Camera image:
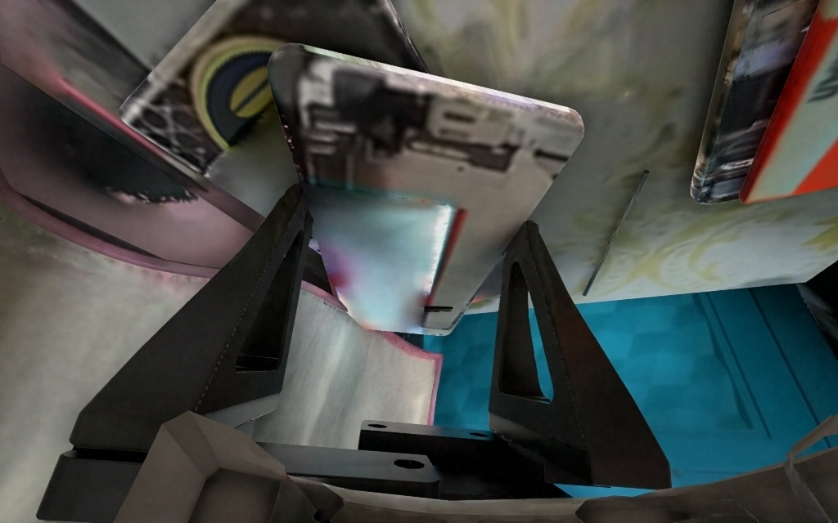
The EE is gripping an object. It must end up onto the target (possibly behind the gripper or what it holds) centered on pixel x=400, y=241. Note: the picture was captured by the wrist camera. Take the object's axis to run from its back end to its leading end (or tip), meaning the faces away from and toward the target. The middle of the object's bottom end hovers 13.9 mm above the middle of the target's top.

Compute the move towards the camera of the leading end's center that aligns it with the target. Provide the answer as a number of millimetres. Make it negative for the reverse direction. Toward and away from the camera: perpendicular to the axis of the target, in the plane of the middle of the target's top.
-8
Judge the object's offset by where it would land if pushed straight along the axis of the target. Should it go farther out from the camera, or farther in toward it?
Farther out from the camera, 8 mm.
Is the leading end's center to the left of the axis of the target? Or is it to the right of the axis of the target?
right
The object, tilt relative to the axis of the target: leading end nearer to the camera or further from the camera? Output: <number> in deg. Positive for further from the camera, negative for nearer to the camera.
4
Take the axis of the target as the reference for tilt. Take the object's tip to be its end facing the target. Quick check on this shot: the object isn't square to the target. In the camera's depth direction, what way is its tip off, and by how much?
Away from the camera, 4°
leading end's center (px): (403, 259)
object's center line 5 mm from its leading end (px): (402, 268)
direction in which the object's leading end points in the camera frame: [0.04, -0.84, 0.54]
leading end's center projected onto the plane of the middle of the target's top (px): (405, 233)
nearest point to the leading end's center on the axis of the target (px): (398, 266)
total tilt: 4 degrees
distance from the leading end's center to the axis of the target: 8 mm
